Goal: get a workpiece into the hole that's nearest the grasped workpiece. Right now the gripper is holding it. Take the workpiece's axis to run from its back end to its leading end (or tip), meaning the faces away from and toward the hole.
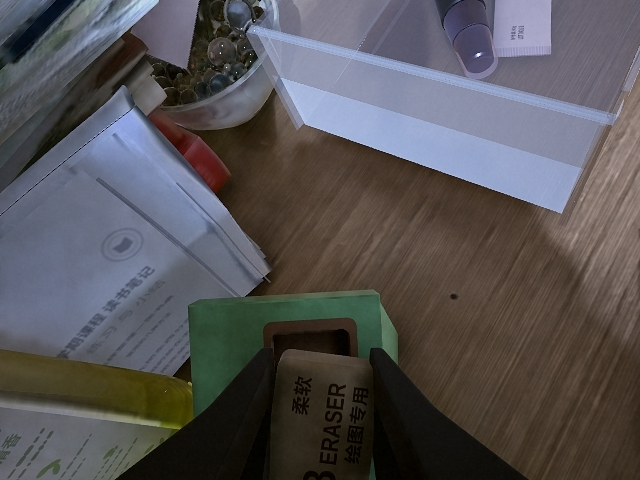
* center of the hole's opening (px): x=313, y=392
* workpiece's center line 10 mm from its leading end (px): x=320, y=442
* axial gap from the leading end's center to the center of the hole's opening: 28.5 mm
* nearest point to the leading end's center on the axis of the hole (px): x=314, y=427
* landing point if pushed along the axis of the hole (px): x=318, y=390
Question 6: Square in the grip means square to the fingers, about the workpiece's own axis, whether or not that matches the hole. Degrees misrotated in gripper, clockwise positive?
+8°
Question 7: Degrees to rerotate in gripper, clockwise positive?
-8°
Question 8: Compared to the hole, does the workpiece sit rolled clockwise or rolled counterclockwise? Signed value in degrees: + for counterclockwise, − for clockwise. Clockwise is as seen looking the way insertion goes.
-10
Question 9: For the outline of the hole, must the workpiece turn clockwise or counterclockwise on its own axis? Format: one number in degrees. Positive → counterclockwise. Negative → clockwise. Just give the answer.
10
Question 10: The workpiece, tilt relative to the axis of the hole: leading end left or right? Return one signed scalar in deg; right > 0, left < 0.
2
